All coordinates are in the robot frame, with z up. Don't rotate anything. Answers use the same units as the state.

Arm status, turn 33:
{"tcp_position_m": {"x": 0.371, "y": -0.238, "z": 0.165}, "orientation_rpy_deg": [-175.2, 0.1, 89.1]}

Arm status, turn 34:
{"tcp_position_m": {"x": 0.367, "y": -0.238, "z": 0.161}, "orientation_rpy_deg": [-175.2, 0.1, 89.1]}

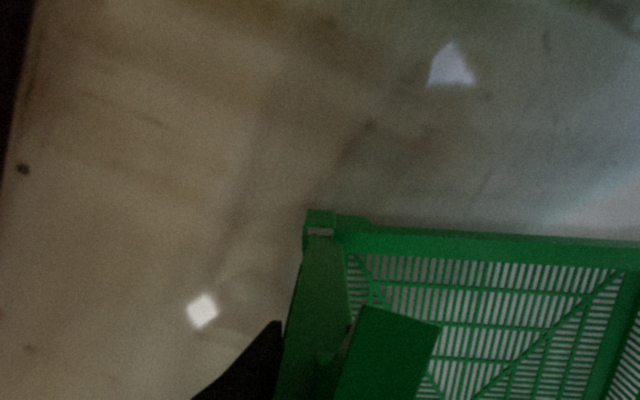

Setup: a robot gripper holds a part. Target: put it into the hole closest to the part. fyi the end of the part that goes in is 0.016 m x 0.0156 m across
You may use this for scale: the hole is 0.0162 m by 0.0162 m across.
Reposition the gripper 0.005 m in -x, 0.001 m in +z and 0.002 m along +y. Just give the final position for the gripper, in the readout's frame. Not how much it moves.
{"x": 0.362, "y": -0.236, "z": 0.162}
